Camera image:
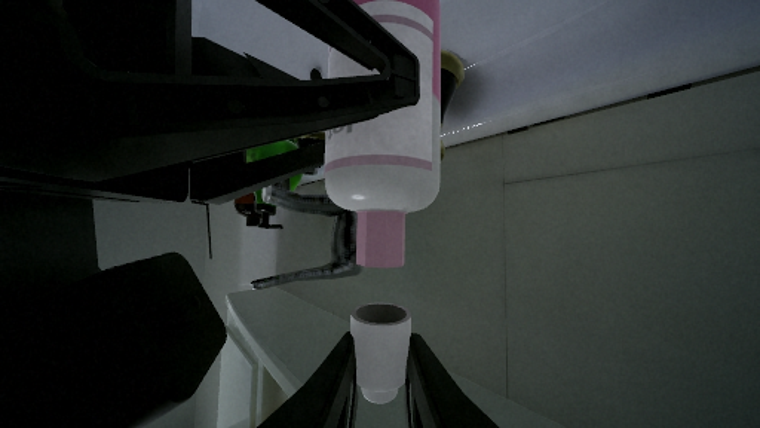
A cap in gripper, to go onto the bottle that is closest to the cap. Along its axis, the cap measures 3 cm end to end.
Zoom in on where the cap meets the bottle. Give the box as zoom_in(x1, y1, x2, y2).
zoom_in(270, 210, 480, 420)
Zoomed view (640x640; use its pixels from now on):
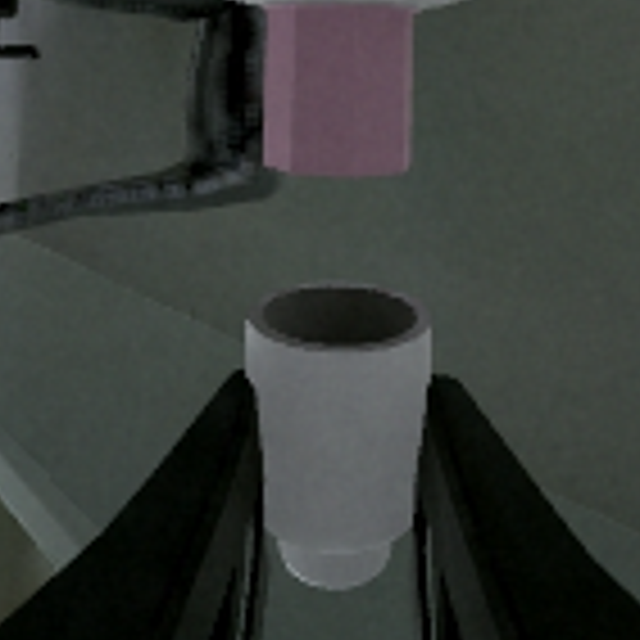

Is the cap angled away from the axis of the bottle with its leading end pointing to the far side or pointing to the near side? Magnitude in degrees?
Near side, 1°

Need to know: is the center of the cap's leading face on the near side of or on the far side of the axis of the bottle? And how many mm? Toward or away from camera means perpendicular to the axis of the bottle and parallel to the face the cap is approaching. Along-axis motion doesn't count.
Unclear from this view: somewhere between 7.0 mm to the near side and 9.0 mm to the far side. A closer look or another angle would help.
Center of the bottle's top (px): (338, 164)
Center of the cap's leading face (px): (339, 312)
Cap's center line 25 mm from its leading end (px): (335, 512)
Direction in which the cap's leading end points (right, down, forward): [0.02, -1.00, 0.05]
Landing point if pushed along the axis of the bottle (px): (341, 159)
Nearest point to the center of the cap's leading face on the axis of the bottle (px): (335, 326)
